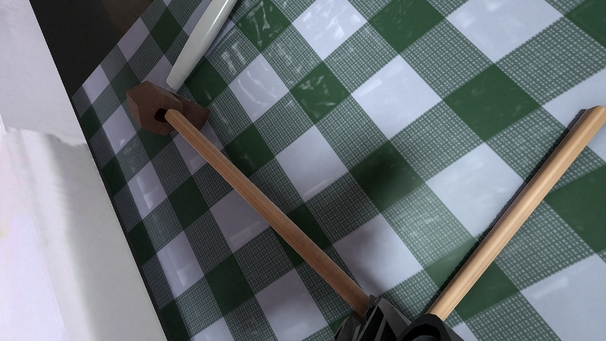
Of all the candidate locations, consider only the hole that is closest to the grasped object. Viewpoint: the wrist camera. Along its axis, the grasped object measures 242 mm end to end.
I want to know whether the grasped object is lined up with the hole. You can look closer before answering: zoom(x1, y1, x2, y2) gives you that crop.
zoom(130, 70, 230, 170)
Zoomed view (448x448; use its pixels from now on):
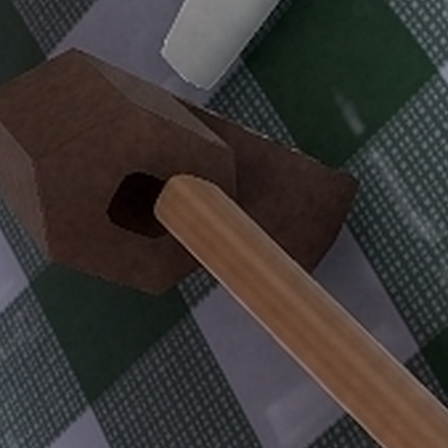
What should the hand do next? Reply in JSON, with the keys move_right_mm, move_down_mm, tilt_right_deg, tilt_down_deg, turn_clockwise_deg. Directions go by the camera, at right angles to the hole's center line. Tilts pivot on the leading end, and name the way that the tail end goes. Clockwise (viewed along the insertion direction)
{"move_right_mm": -3.1, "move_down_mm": 1.5, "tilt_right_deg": -6, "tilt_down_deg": -15, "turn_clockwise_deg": 0}
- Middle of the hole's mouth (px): (146, 205)
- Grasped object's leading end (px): (181, 196)
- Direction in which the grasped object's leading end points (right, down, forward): [-0.73, -0.63, 0.28]
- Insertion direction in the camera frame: [-0.68, -0.51, 0.52]
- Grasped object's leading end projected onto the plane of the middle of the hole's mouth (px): (169, 183)
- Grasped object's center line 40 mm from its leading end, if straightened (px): (351, 366)
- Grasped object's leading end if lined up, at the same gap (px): (158, 218)
